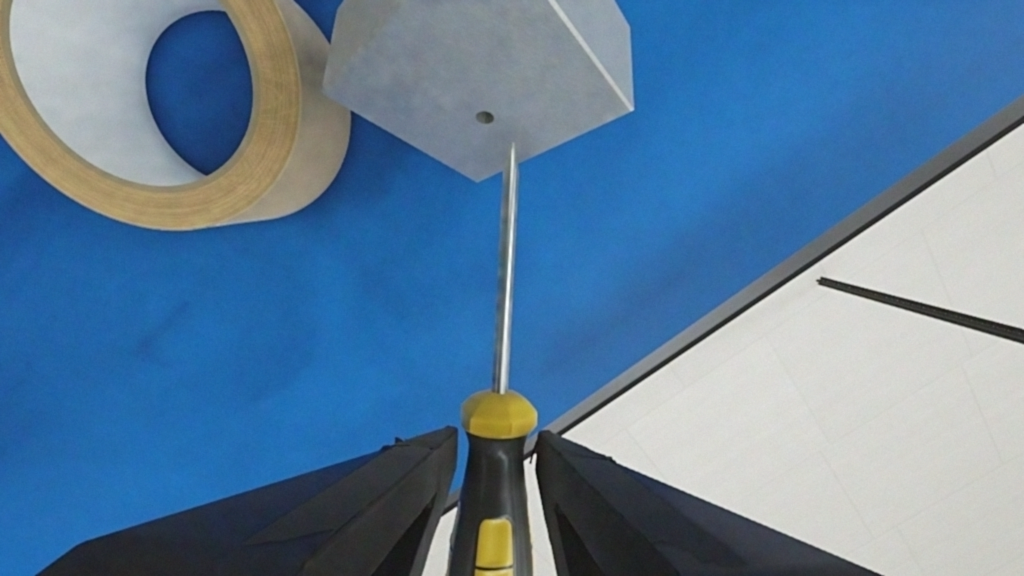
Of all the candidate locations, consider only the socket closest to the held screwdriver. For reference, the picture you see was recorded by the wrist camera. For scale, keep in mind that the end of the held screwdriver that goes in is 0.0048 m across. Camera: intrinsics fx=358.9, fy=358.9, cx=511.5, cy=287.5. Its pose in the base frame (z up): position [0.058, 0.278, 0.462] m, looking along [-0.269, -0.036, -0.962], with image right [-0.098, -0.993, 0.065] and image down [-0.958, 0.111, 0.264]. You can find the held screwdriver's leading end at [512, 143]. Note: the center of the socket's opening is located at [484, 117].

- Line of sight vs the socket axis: 51 degrees
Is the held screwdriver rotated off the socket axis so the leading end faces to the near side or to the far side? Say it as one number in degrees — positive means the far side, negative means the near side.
-12
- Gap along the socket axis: 6.8 mm
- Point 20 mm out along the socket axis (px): [481, 176]
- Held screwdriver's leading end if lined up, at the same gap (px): [483, 137]
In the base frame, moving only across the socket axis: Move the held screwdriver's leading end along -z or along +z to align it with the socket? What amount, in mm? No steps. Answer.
1.4 mm +z
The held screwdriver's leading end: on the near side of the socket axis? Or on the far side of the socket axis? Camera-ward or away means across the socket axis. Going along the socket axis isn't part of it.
Far side
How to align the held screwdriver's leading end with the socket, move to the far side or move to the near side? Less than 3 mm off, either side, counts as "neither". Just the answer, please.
neither
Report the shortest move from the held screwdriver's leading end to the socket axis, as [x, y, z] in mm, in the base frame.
[2.3, 8.6, 1.4]
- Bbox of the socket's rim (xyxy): [475, 111, 494, 124]
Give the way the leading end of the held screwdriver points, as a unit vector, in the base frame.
[0.94, -0.17, -0.29]
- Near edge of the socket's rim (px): [484, 111]
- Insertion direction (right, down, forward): [0.04, -0.97, 0.24]
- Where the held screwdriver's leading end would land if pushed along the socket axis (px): [513, 124]
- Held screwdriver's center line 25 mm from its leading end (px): [507, 224]
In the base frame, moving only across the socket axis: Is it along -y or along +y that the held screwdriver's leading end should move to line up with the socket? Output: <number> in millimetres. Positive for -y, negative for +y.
-8.6
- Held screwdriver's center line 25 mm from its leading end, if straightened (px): [509, 219]
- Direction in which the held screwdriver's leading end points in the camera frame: [0.06, -1.00, 0.03]
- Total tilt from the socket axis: 12 degrees
